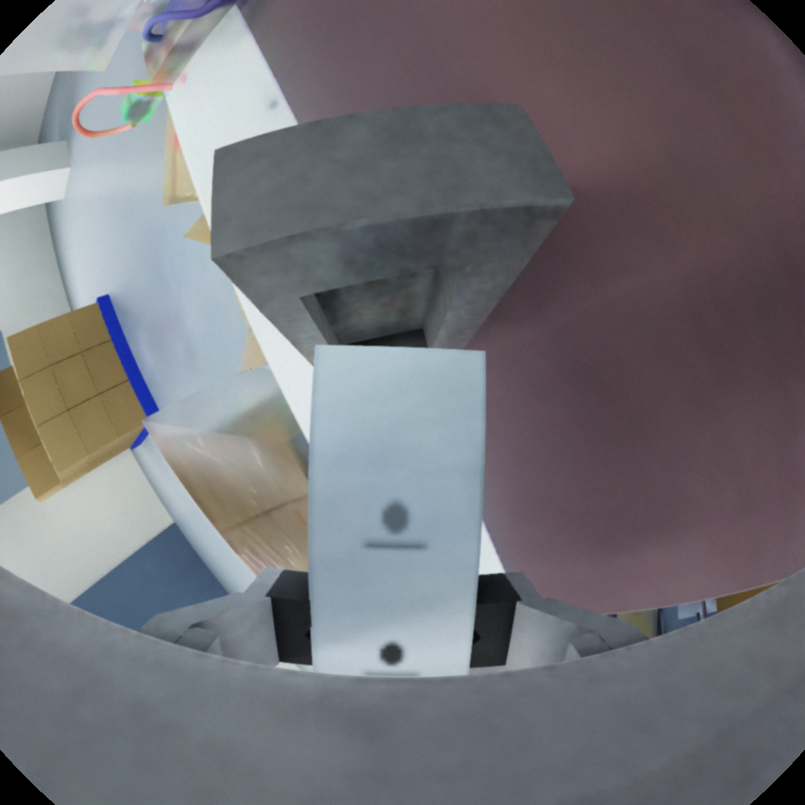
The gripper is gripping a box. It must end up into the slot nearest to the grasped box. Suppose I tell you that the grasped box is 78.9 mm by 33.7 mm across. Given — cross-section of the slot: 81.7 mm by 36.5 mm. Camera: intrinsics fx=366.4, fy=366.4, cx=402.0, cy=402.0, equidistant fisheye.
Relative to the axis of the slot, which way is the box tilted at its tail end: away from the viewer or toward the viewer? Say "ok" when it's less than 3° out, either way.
ok
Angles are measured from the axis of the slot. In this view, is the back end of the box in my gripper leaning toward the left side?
Yes
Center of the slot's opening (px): (386, 334)
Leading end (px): (397, 380)
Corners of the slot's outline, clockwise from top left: (299, 297), (468, 263), (429, 354), (345, 372)
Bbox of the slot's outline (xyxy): [299, 263, 468, 372]
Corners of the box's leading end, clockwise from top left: (315, 344), (485, 351), (437, 397), (354, 395)
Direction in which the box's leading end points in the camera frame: [0.03, -0.99, 0.11]
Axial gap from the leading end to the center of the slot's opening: 15 mm
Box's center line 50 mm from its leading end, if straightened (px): (434, 541)
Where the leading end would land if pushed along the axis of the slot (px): (386, 332)
